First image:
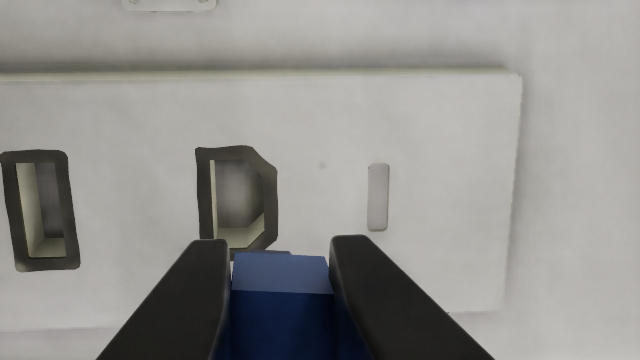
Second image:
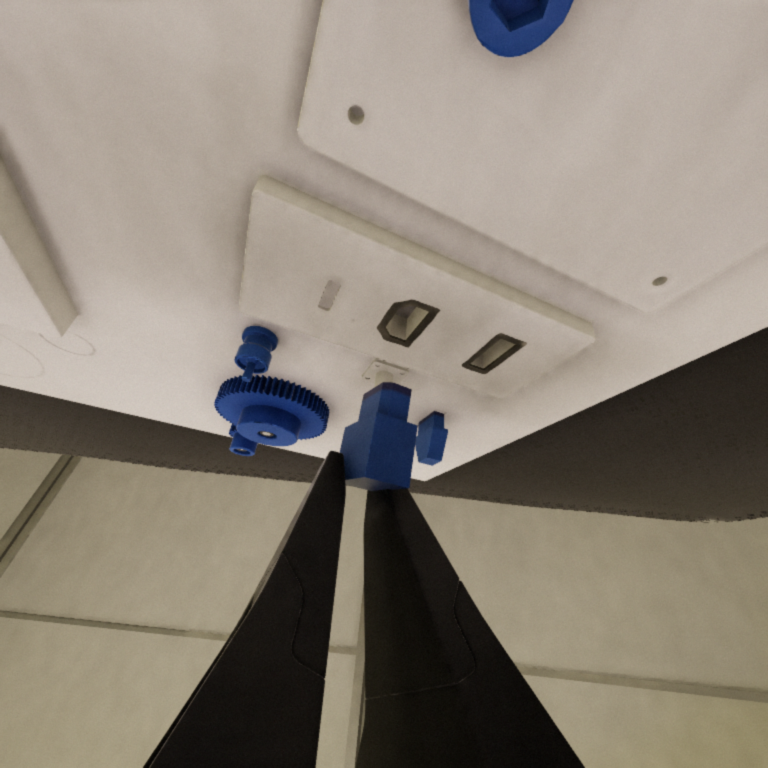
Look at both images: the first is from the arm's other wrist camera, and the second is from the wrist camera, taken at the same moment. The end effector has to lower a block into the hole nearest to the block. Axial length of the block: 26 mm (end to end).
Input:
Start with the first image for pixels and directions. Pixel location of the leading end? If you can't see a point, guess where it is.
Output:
x=272, y=304
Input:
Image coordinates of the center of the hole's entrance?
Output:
x=237, y=205
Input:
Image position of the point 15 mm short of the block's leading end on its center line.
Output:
x=276, y=343
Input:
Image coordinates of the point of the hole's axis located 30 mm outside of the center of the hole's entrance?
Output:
x=230, y=273
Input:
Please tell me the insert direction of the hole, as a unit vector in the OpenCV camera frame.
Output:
[-0.08, -0.30, 0.95]
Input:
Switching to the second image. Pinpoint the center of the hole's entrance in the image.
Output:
x=404, y=323
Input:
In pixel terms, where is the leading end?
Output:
x=384, y=392
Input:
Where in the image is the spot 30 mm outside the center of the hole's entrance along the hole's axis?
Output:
x=398, y=398
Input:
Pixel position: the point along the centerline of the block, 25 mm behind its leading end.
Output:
x=369, y=481
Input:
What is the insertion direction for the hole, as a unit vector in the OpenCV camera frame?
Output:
[0.09, -0.85, 0.52]
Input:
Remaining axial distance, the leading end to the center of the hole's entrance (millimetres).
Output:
32.1 mm
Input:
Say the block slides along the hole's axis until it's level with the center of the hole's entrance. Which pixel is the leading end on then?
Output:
x=393, y=309
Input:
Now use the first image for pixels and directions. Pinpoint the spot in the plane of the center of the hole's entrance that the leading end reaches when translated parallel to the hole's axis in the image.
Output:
x=270, y=225
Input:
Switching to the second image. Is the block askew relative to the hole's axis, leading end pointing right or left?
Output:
right
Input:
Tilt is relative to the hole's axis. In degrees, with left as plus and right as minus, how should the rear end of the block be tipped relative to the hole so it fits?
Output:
-4.1°
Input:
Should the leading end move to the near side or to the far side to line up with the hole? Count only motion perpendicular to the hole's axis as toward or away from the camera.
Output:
far side
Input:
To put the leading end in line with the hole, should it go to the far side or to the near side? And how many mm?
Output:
far side, 6.3 mm
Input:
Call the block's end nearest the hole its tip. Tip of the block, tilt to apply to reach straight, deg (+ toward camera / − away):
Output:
-7.7°
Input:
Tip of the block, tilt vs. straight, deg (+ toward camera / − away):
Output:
7.7°
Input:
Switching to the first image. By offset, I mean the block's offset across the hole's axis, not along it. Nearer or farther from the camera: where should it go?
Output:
nearer
